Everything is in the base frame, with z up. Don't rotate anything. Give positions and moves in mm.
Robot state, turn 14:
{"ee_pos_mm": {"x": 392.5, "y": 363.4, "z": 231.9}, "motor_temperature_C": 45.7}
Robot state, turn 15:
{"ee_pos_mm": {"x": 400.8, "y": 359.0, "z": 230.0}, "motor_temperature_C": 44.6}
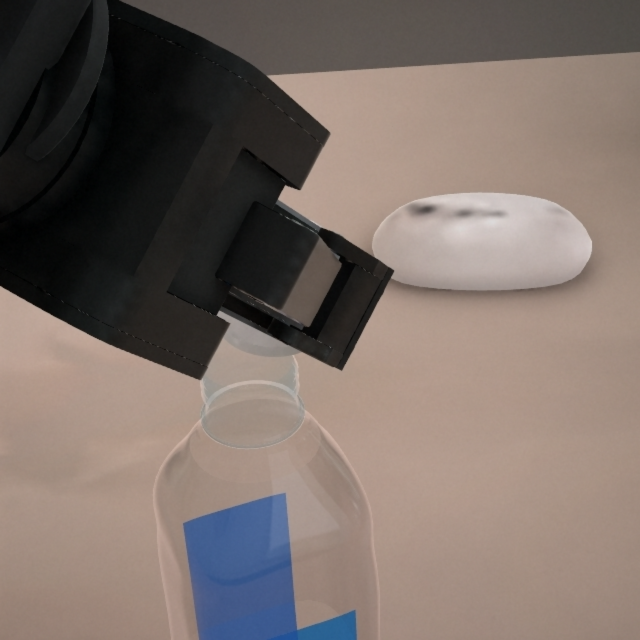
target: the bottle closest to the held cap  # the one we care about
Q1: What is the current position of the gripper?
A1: {"x": 400.8, "y": 359.0, "z": 230.0}
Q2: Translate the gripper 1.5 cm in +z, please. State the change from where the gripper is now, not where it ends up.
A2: {"x": 0.0, "y": 0.0, "z": 15.0}
